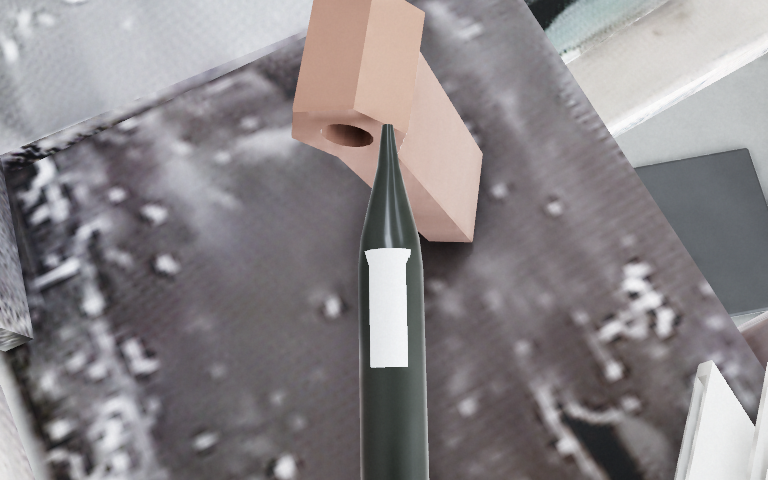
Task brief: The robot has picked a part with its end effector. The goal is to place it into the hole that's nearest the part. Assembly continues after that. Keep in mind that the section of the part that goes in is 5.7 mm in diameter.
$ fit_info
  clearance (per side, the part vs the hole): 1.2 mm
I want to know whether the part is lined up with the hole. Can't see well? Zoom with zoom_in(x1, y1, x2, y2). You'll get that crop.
zoom_in(240, 10, 550, 320)
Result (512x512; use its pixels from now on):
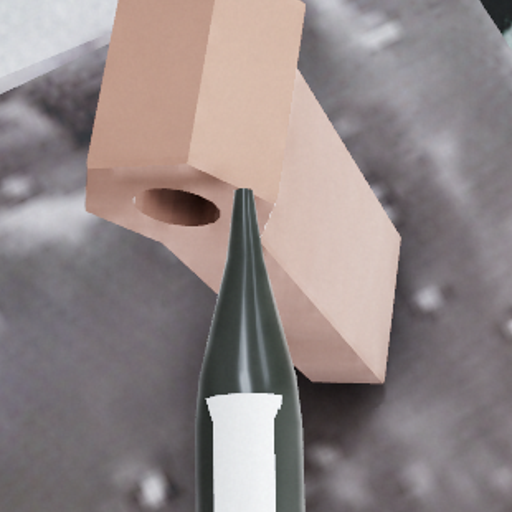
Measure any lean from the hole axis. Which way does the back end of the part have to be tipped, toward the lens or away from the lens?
Toward the lens
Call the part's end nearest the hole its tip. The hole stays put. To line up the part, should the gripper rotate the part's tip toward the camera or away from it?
Rotate the tip 5° away from the camera.
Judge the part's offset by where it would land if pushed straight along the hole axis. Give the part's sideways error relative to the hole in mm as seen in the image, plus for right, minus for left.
+6 mm
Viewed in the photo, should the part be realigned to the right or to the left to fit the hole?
Left
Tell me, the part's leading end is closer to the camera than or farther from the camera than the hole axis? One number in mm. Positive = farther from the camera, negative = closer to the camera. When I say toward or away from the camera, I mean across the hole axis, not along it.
-9
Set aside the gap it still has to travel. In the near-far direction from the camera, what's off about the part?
It's too near the camera.
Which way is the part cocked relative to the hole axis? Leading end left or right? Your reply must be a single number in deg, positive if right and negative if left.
-10
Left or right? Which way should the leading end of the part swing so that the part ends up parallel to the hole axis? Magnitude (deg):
right, 10 deg
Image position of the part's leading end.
(243, 191)
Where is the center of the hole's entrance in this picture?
(176, 208)
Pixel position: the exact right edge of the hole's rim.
(221, 215)
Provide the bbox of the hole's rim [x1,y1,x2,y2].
[132, 188, 220, 226]
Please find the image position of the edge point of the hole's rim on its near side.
(178, 189)
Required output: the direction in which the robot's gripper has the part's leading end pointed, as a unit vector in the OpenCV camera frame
[-0.02, -0.98, 0.18]
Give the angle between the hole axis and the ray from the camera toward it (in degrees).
67 deg
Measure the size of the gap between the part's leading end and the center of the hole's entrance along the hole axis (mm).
1 mm
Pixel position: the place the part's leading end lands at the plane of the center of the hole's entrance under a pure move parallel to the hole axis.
(245, 176)
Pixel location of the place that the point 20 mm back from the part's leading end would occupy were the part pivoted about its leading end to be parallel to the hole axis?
(208, 420)
